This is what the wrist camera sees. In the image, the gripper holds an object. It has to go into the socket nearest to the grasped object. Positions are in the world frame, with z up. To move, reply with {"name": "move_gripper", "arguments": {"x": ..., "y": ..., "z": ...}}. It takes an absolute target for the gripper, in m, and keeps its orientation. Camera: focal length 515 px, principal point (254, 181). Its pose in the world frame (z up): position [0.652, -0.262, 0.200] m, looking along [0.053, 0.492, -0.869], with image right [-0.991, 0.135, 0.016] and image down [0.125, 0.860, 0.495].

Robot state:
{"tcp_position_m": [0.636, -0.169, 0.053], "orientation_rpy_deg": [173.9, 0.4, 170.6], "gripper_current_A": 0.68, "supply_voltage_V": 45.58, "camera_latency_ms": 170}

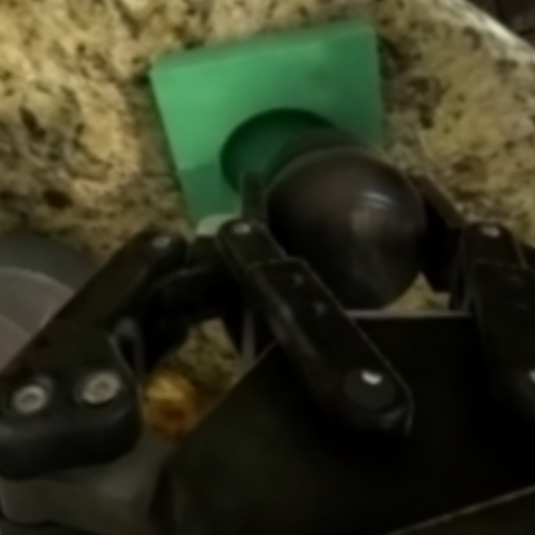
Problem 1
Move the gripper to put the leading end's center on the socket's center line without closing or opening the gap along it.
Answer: {"name": "move_gripper", "arguments": {"x": 0.650, "y": -0.166, "z": 0.053}}

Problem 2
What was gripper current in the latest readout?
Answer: 0.68 A
